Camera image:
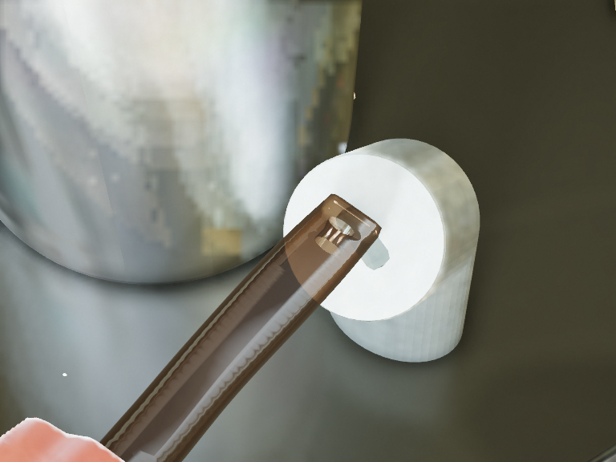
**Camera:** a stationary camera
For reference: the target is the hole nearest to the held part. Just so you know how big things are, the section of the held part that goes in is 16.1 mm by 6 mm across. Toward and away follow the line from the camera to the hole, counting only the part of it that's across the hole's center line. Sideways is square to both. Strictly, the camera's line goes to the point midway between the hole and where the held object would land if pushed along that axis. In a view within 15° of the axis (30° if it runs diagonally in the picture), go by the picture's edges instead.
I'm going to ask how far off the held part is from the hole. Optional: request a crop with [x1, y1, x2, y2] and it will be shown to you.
[260, 110, 460, 310]
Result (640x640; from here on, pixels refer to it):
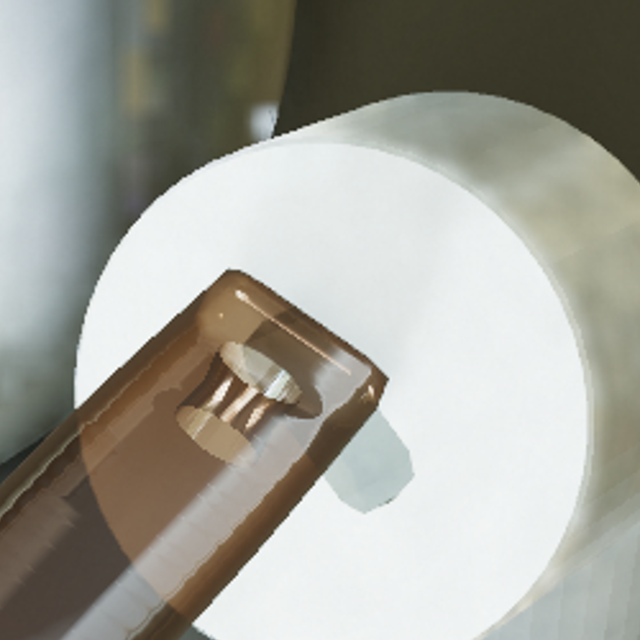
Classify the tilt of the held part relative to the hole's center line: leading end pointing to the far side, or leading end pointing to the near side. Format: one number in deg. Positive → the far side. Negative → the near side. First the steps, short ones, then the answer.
Leading end at (298,341)
50 mm back along its center line: (130,516)
If it were straight, that would be at (61,452)
The difference has a component of 32.1 px to the near side
At about 13.59 px/mm, that's 32.1 / 13.59 = 2.4 mm
Its back end leans asin(2.4 / 50) = 3° that way, so its leading end points to the far side
Answer: +3
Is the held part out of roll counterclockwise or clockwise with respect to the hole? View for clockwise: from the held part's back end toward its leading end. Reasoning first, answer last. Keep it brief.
Across its leading end, its midline runs from (216,283) to (380,399)
Matched to the hole, that would run from (235,263) to (360,420)
So it's rolled about 17° counterclockwise
Answer: Counterclockwise
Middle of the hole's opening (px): (327,411)
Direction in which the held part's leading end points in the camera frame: [0.25, -0.24, 0.94]
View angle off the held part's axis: 19 degrees
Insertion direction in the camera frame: [0.35, -0.16, 0.92]
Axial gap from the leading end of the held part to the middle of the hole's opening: 2.4 mm
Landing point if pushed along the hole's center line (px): (308,336)
